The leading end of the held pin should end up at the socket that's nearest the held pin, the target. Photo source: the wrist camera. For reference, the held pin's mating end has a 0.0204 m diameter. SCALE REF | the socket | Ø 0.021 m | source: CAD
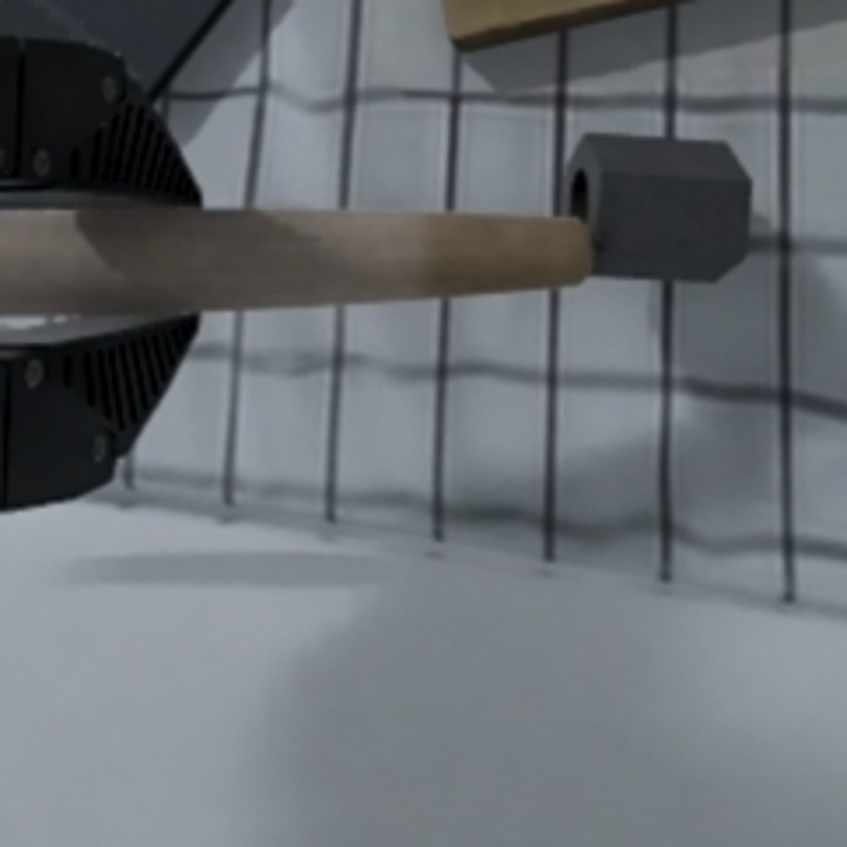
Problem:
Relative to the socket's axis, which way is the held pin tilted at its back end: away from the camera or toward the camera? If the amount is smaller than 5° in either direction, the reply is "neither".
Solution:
neither
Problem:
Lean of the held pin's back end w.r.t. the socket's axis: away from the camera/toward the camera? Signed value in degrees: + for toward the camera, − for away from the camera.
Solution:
2
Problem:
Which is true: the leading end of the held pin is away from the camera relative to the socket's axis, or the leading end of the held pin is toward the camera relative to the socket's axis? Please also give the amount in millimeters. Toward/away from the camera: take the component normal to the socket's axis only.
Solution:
Unclear from this view: somewhere between 21 mm toward and 5 mm toward. I'd look again from closer, or from another side.
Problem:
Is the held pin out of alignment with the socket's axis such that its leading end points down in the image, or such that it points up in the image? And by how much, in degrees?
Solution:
up, 4°
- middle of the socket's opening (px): (578, 204)
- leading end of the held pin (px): (587, 251)
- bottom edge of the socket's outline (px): (577, 240)
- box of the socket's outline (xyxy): [569, 167, 589, 240]
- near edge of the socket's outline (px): (589, 203)
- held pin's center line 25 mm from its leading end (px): (495, 253)
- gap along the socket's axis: 1 mm
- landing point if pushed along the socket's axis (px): (591, 252)
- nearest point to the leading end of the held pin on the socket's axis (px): (574, 204)
